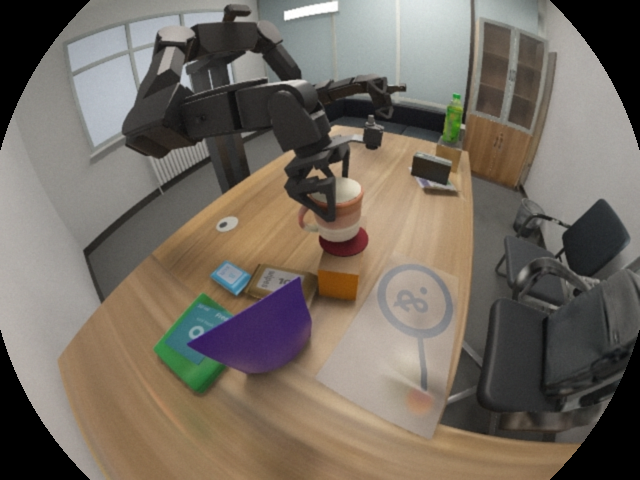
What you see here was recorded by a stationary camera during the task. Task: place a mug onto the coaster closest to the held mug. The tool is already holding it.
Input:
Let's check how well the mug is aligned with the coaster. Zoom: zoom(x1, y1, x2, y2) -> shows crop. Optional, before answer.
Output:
zoom(290, 190, 410, 310)
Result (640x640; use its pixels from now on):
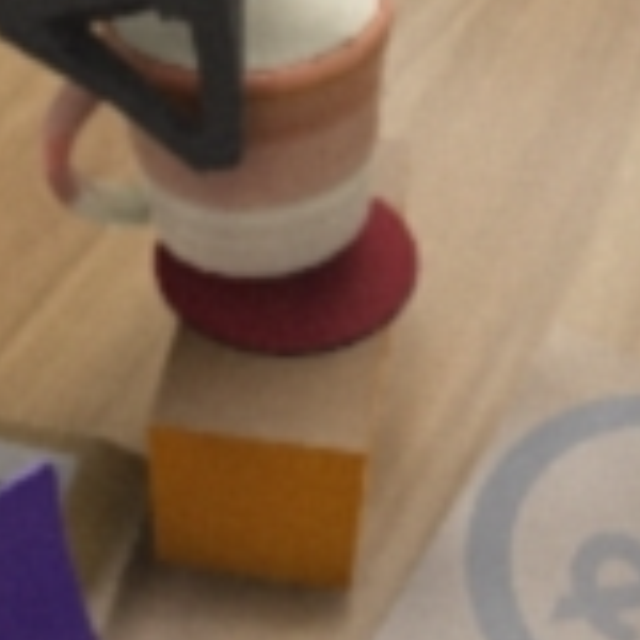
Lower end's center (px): (259, 203)
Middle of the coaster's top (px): (286, 253)
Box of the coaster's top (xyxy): [152, 169, 418, 352]
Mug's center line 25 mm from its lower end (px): (255, 145)
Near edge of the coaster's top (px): (286, 353)
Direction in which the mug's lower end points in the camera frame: [0.11, 0.73, 0.68]
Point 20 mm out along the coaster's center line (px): (286, 209)
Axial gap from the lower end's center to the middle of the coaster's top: 13.5 mm
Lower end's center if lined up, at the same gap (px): (286, 224)
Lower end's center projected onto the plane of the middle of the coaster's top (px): (260, 232)
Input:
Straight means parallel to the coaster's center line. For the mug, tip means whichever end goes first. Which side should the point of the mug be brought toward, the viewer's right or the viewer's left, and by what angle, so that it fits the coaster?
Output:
The viewer's left, 3°
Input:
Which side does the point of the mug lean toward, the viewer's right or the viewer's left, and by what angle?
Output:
The viewer's right, 3°
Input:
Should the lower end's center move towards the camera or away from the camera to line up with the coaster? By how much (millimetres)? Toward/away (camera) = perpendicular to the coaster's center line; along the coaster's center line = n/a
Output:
Unclear from this view: somewhere between 19.0 mm towards and 7.0 mm towards. A closer look or another angle would help.
